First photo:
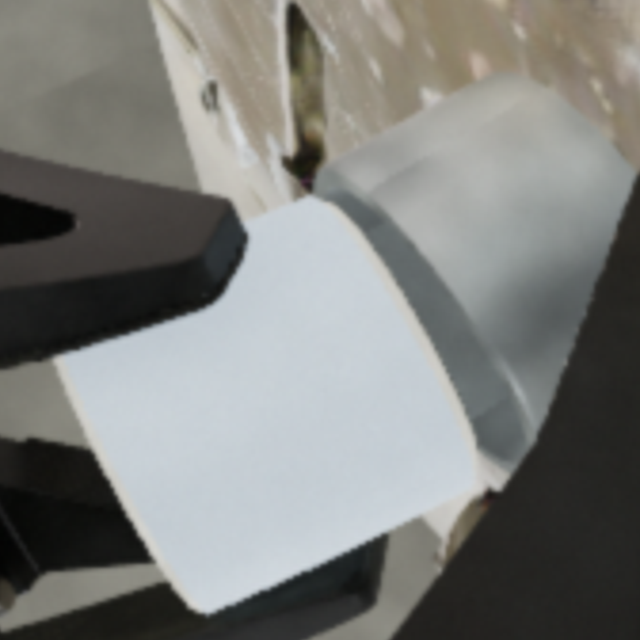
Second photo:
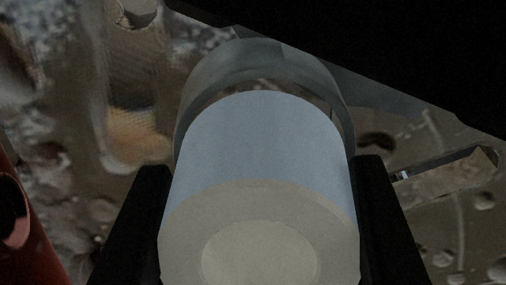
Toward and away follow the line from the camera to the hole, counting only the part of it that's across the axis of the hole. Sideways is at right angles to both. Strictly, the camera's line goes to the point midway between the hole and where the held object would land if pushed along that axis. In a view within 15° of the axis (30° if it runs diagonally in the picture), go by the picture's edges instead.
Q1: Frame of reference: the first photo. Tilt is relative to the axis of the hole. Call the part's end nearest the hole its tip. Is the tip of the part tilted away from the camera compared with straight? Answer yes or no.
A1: no
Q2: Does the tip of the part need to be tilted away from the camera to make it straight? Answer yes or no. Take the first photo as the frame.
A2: yes
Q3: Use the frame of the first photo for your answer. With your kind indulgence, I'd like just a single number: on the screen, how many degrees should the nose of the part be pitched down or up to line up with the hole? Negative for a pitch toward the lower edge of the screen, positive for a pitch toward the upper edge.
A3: +5.6°
